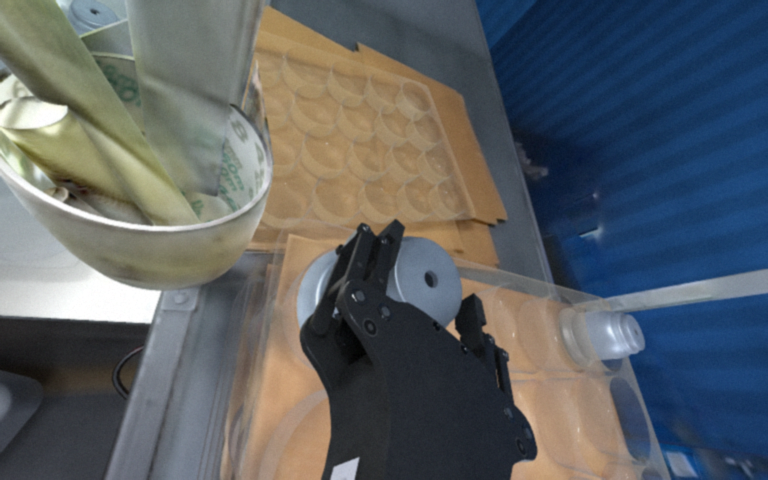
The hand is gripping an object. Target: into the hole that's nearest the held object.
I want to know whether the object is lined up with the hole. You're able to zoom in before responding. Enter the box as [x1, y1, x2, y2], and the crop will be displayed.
[220, 240, 460, 480]
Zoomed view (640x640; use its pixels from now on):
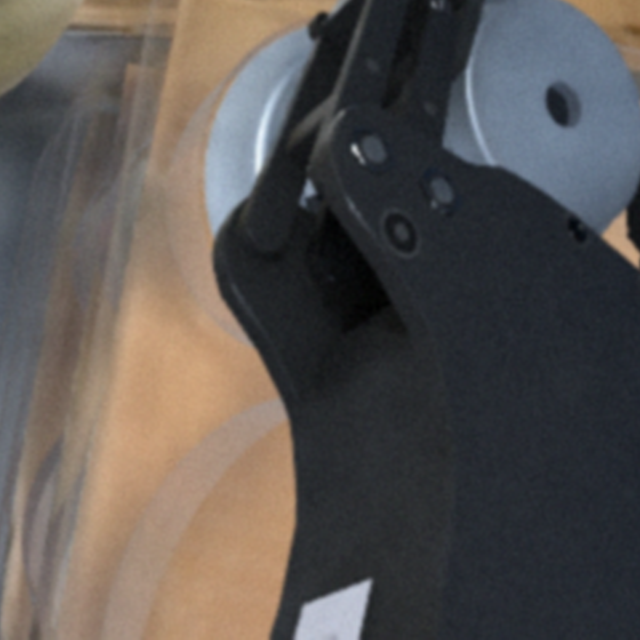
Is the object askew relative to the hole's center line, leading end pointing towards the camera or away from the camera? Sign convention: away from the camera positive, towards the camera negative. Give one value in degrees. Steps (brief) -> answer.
If it were straight, the object would be seen about 30° from end-on
It's seen about 31° from end-on
Its rear end leans 31 - 30 = 1° away from the camera, so its leading end points towards the camera
Final answer: -1
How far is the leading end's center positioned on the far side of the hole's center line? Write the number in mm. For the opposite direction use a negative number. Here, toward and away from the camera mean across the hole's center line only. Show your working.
Leading end at (364, 177), hole at (374, 174)
Gap along the axis ≈ 1.7 mm
Pushed straight in, it lands at (361, 178)
Its miss has a component of 13.6 px towards the camera
Scale that way ≈ 3.06 px/mm
Offset = 13.6 / 3.06 = 4.4 mm
Final answer: -4.4
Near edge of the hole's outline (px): (205, 237)
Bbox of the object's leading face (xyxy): [202, 25, 491, 357]
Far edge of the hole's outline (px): (500, 128)
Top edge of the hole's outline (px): (320, 11)
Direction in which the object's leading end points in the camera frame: [-0.56, 0.36, 0.75]
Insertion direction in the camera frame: [-0.55, 0.36, 0.76]
